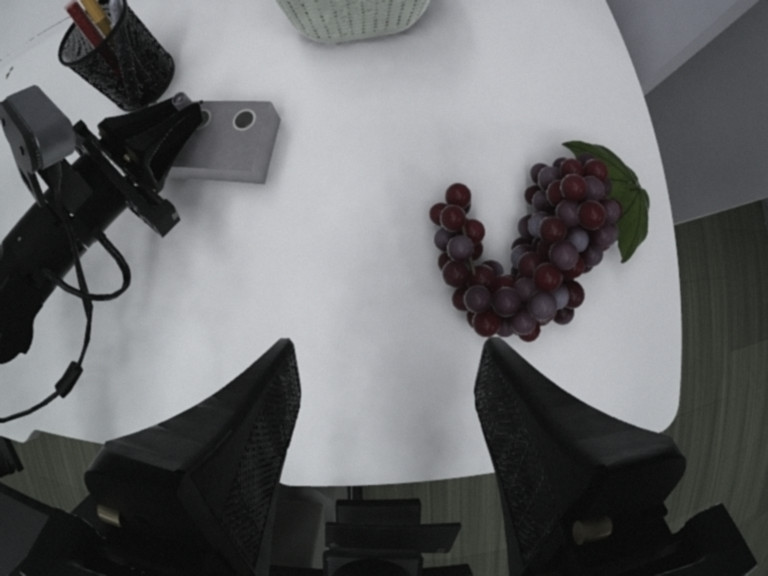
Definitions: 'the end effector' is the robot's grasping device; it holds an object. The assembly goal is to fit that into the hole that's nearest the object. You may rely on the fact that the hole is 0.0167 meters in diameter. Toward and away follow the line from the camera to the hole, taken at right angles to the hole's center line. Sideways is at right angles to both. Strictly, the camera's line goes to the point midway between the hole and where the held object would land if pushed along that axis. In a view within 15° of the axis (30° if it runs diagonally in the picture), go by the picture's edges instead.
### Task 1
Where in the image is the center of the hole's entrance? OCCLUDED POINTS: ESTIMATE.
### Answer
(200,119)
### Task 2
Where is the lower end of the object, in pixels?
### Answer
(196,118)
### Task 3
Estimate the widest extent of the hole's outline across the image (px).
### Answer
19
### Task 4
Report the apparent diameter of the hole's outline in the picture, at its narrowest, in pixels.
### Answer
14
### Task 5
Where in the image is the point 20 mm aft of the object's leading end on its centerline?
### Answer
(187,108)
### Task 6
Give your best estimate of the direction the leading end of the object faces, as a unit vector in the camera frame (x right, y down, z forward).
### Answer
[-0.03, 0.06, 1.00]
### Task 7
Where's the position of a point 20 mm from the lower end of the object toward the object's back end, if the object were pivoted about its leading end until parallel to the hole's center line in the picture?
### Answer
(186,108)
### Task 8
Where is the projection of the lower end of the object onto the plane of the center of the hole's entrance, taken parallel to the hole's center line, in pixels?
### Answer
(199,121)
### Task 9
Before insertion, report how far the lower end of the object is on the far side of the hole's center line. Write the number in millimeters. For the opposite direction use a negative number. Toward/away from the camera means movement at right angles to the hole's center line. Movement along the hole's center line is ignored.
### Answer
-1
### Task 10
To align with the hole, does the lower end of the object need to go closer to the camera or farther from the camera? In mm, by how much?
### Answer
1 mm farther
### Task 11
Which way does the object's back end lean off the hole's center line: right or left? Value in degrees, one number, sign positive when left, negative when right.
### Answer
-2
